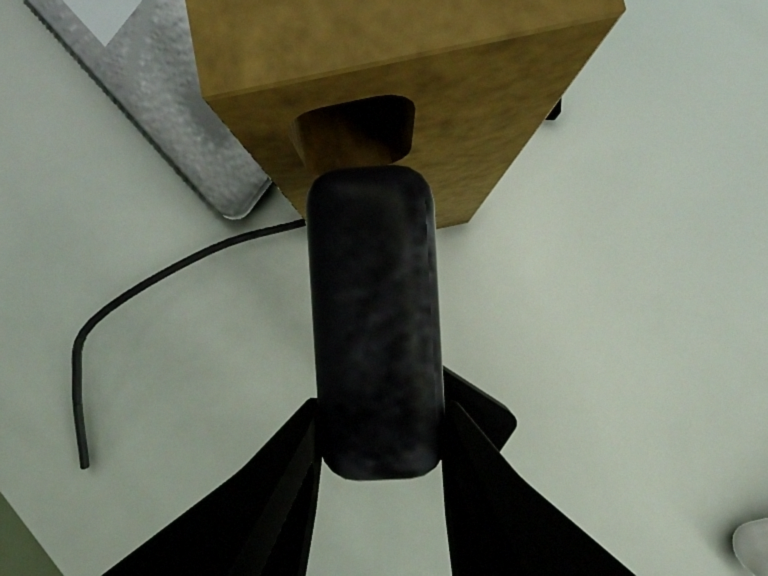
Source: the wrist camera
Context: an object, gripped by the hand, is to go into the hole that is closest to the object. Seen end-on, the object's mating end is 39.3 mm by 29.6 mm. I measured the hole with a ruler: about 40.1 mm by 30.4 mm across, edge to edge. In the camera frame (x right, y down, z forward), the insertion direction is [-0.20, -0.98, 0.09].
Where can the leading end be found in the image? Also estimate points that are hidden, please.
(370, 177)

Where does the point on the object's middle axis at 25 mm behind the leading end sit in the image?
(375, 276)

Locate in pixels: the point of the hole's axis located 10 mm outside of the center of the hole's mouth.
(363, 179)

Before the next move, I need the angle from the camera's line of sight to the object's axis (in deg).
77.5 degrees

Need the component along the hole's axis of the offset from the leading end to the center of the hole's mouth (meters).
0.0105 m

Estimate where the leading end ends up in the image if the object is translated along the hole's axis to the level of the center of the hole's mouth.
(361, 138)

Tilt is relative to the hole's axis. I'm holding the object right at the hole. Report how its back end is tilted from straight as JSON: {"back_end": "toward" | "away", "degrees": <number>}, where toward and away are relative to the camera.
{"back_end": "away", "degrees": 7.2}

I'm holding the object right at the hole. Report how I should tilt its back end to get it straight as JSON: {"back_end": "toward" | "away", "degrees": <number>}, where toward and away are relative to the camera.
{"back_end": "toward", "degrees": 7.2}

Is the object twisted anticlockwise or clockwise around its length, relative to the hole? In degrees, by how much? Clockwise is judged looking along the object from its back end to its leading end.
anticlockwise, 0.8 degrees

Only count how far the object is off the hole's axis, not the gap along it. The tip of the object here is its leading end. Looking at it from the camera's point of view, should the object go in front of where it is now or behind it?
behind

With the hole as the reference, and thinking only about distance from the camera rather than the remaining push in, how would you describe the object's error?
Closer to the camera than the target

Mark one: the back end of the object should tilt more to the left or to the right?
right

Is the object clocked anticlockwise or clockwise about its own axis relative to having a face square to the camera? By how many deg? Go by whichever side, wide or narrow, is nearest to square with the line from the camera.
anticlockwise, 2.2 degrees
